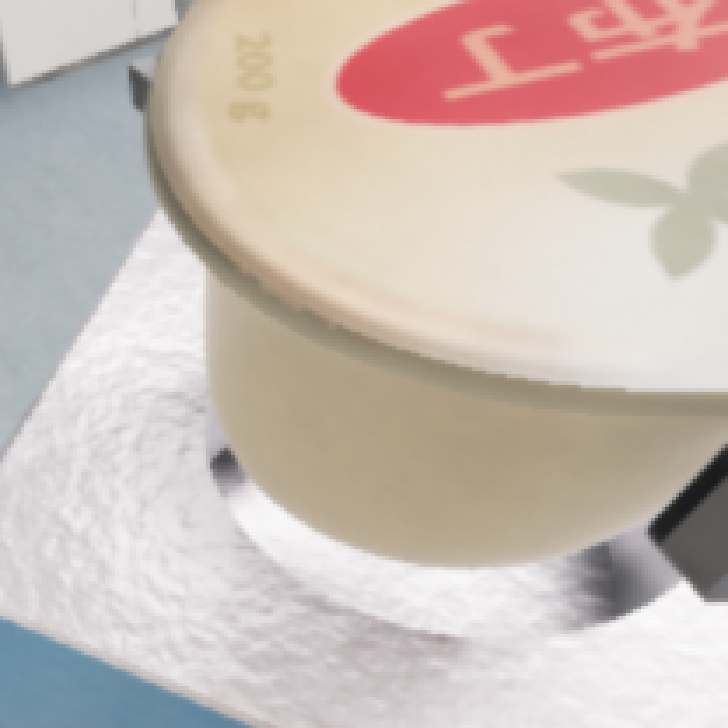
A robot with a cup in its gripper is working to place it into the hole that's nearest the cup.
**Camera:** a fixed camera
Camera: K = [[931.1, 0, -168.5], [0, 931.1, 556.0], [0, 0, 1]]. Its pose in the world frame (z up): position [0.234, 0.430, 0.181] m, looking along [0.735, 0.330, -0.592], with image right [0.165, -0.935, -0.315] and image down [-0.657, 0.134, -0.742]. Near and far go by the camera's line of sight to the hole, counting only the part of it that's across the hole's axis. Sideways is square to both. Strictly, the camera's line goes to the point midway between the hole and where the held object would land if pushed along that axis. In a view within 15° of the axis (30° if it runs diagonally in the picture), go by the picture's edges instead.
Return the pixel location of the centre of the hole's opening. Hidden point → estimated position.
[446, 434]
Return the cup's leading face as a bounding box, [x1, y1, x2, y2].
[217, 262, 668, 575]
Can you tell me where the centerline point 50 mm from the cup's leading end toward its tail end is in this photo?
[589, 62]
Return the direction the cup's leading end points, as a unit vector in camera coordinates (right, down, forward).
[0.24, 0.49, 0.84]
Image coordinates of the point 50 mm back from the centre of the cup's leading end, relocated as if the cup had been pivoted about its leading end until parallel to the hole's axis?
[599, 54]
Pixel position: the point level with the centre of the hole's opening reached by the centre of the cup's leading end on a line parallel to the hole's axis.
[416, 425]
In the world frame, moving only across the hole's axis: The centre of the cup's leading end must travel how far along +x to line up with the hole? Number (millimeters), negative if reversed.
-1.7
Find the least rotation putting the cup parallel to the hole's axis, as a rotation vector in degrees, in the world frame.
[1, 1, 1]
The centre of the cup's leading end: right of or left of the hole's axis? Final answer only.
left
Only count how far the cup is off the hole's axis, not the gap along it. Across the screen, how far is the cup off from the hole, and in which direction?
3.8 mm to the left
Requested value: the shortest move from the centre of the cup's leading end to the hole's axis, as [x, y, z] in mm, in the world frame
[-1.7, -3.2, -1.1]
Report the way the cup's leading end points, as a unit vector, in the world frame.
[0.33, 0.12, -0.94]
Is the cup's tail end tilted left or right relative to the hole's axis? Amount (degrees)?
left, 1 degree
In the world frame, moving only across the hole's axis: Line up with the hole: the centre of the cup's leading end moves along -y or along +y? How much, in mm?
-y, 3.2 mm
